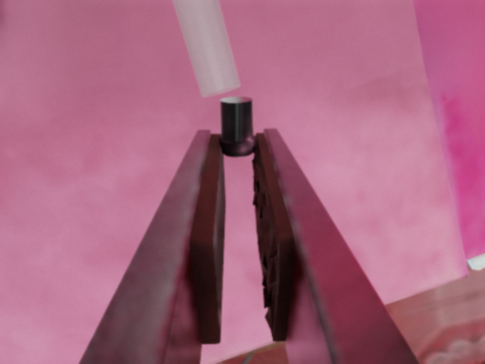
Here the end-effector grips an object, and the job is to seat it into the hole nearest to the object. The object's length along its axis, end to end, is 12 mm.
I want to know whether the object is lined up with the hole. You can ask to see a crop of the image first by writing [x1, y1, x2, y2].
[180, 50, 280, 150]
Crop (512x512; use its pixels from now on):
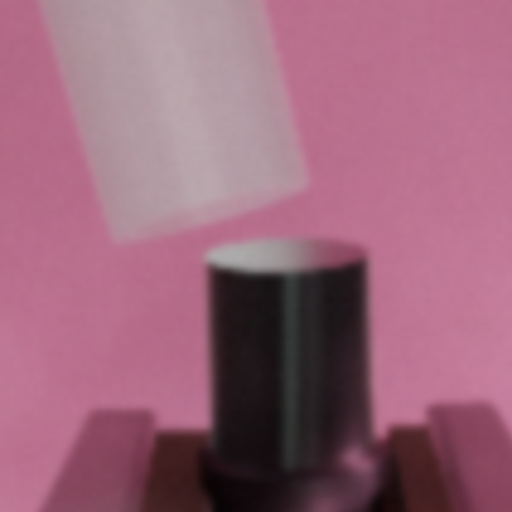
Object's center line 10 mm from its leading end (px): [294, 482]
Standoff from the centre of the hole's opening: 2 mm
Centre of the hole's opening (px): [209, 210]
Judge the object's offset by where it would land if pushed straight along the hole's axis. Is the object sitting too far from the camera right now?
No
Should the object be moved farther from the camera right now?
Yes
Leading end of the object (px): [286, 254]
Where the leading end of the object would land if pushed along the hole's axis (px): [275, 210]
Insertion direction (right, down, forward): [-0.25, -0.89, -0.39]
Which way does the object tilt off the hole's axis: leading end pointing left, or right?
Right
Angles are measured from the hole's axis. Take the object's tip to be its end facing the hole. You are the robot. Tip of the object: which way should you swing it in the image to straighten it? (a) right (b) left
b
